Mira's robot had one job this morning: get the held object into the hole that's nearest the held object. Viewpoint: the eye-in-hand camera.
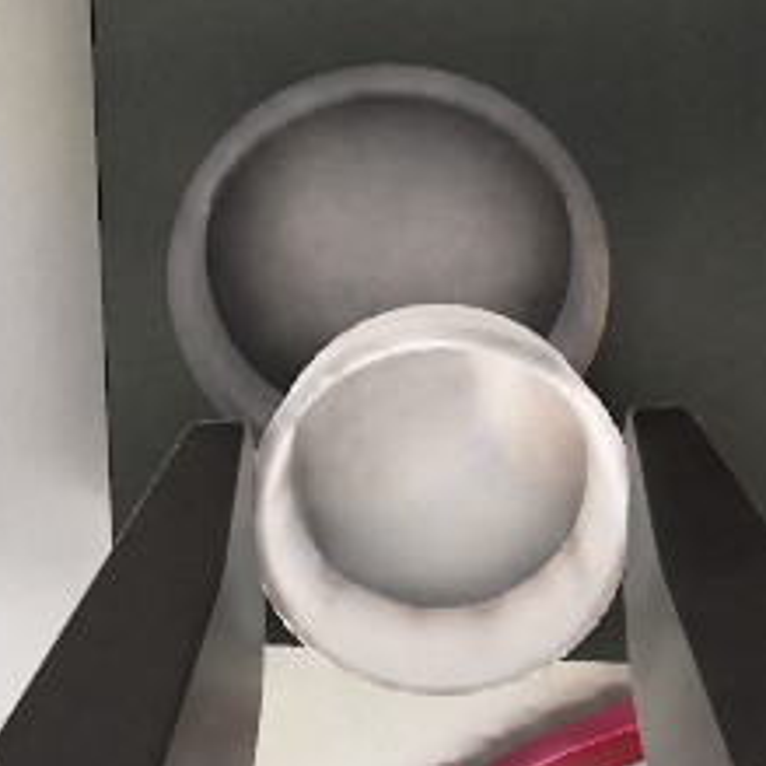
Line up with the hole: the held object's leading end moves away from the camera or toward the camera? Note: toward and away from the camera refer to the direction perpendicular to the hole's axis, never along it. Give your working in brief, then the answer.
Leading end at (438, 465), hole at (389, 293)
Gap along the axis ≈ 6.9 mm
Pushed straight in, it lands at (435, 430)
Its miss has a component of 139.0 px away from the camera
Scale that way ≈ 10.89 px/mm
Offset = 139.0 / 10.89 = 12.8 mm
So: Toward

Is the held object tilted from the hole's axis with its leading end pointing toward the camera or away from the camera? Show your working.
Leading end at (438, 465)
10 mm back along its center line: (440, 502)
If it were straight, that would be at (442, 523)
The difference has a component of 20.1 px toward the camera
At about 11.57 px/mm, that's 20.1 / 11.57 = 1.7 mm
Its rear end leans asin(1.7 / 10) = 10° that way, so its leading end points away from the camera
So: Away

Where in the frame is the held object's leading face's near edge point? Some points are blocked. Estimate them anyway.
(431, 301)

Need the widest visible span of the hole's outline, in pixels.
396

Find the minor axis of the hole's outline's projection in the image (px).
378

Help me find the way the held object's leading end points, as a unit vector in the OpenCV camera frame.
[0.01, -0.30, 0.95]

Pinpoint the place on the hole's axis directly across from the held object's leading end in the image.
(389, 322)
